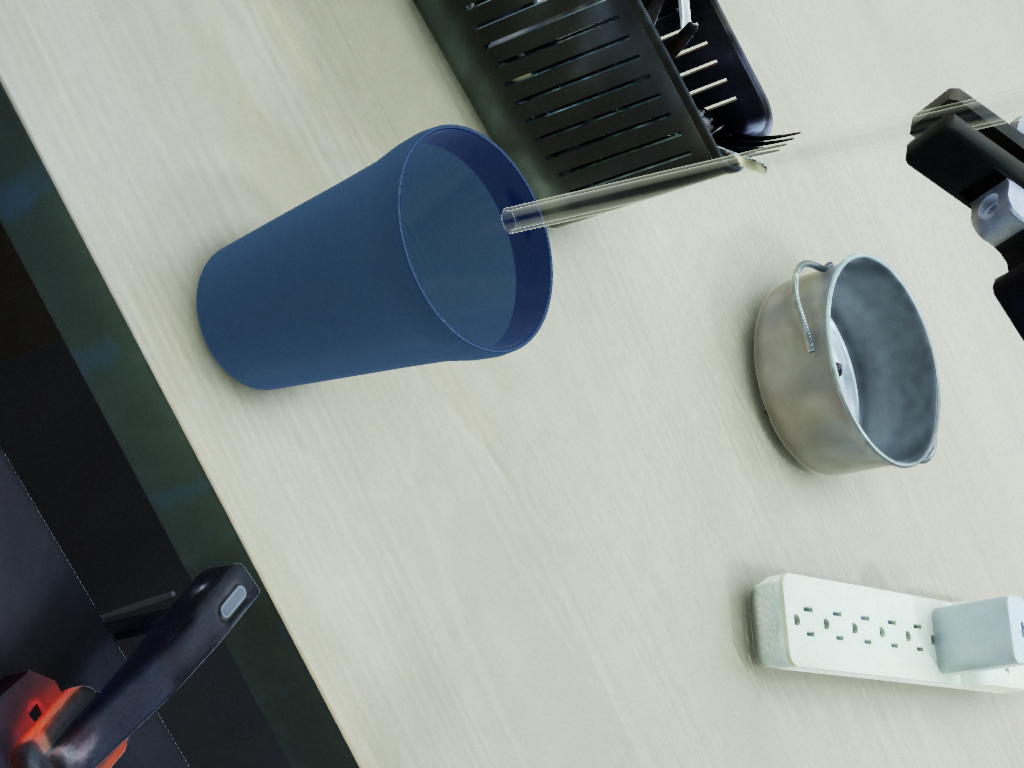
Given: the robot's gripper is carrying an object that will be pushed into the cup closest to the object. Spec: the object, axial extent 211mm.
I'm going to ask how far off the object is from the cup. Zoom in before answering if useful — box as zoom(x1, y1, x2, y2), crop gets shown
zoom(250, 60, 640, 450)
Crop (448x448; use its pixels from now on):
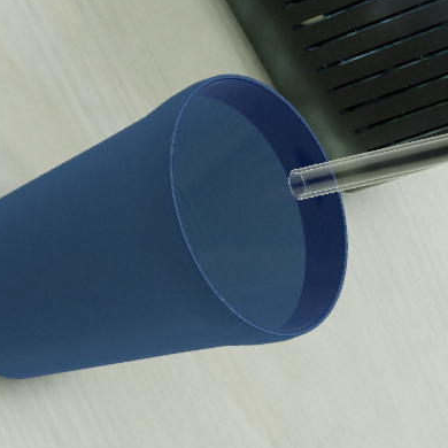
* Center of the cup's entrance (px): (263, 204)
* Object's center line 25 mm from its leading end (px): (365, 169)
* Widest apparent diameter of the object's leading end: 31 px
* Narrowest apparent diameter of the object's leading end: 16 px
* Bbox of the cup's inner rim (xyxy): [173, 79, 344, 330]
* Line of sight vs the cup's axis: 53 degrees
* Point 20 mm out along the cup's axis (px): (312, 187)
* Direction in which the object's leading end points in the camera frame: [-0.83, 0.14, 0.55]
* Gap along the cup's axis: 17.0 mm
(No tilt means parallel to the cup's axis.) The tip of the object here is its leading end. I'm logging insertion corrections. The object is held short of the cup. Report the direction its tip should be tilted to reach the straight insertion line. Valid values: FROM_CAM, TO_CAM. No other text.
FROM_CAM
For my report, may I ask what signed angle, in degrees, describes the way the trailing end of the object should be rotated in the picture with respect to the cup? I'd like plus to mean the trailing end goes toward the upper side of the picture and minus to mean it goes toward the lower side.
+6°
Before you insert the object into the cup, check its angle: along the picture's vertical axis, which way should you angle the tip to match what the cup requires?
Down
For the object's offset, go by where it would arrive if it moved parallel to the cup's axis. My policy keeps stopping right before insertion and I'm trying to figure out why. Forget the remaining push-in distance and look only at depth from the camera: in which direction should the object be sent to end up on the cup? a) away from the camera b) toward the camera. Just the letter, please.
a
